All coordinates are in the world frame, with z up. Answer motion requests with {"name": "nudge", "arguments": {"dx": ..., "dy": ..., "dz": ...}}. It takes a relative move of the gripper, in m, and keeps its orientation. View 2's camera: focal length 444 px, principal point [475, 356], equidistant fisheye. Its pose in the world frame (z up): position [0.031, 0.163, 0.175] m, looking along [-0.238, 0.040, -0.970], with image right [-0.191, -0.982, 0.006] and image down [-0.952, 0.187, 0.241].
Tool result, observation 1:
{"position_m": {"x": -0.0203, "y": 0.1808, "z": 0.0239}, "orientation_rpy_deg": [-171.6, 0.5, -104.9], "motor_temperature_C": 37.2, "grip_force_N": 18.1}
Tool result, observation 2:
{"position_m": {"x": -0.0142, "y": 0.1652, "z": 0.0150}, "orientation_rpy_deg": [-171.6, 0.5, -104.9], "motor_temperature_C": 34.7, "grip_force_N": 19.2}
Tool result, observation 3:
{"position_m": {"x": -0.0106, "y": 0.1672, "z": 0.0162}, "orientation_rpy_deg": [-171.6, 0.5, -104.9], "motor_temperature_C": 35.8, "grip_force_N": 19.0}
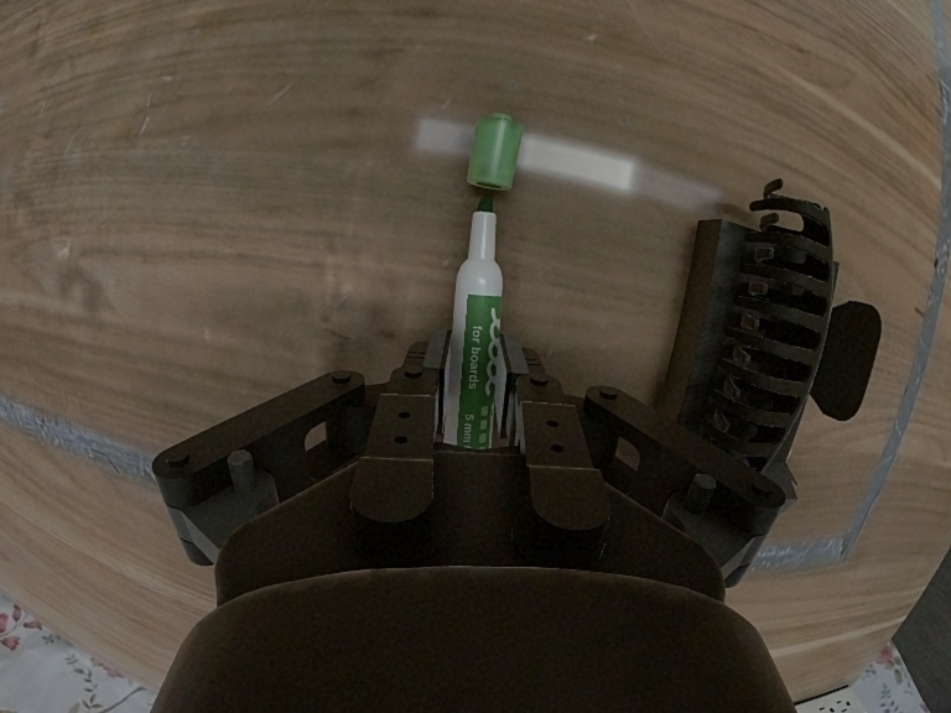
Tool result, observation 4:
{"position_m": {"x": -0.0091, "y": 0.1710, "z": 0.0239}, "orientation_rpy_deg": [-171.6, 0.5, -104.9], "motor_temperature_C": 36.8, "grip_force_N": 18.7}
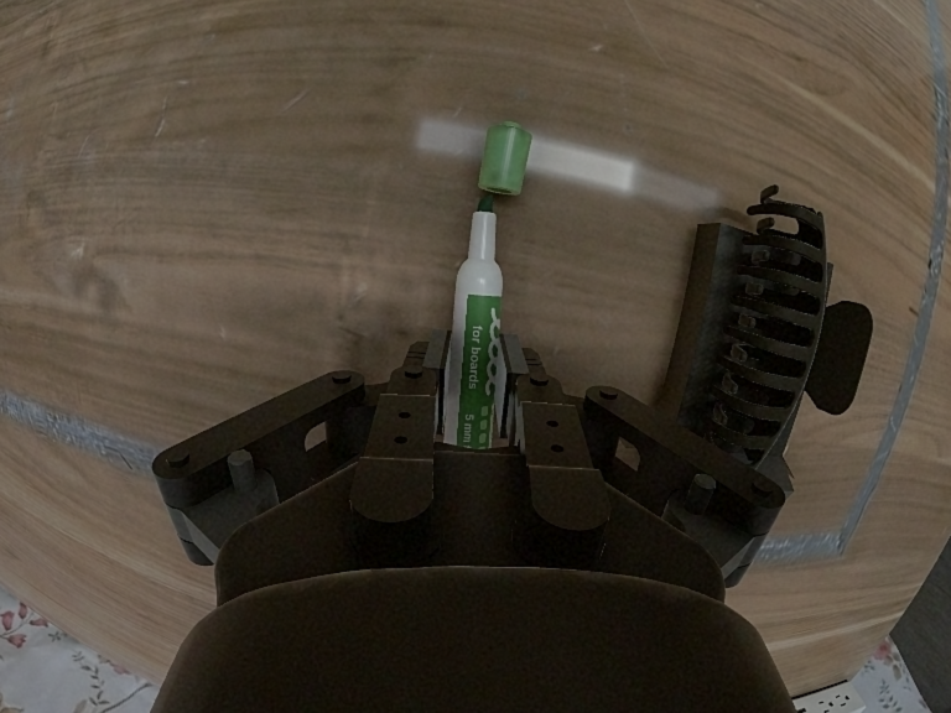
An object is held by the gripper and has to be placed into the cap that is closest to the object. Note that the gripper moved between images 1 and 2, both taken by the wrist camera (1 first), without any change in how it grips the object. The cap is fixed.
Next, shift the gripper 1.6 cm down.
{"name": "nudge", "arguments": {"dx": 0.0000, "dy": 0.0000, "dz": -0.0160}}
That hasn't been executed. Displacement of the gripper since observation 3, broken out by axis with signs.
{"x": 0.0015, "y": 0.0038, "z": 0.0077}
